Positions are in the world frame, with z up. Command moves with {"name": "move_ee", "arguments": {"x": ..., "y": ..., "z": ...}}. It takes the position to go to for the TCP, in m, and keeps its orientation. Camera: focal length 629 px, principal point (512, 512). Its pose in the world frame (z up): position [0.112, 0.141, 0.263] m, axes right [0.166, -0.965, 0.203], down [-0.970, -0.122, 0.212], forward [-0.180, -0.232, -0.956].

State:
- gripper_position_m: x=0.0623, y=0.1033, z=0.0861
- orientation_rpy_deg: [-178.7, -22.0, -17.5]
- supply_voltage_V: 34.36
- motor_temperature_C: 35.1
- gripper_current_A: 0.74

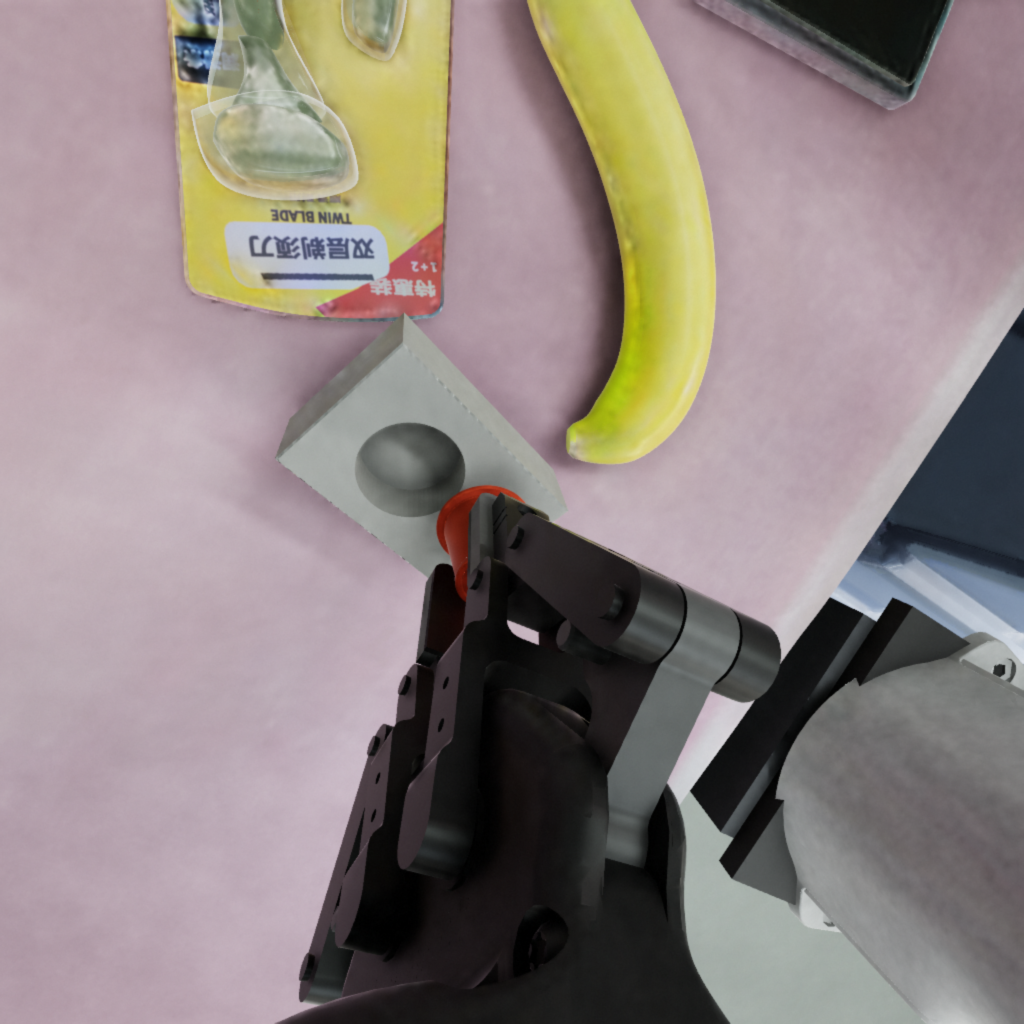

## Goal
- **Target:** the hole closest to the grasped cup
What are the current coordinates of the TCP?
x=0.0623, y=0.1033, z=0.0861
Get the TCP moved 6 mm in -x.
{"name": "move_ee", "arguments": {"x": 0.0563, "y": 0.1033, "z": 0.0861}}
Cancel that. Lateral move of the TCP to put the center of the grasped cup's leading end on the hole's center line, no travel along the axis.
{"name": "move_ee", "arguments": {"x": 0.0730, "y": 0.1288, "z": 0.0904}}
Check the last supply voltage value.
34.36 V
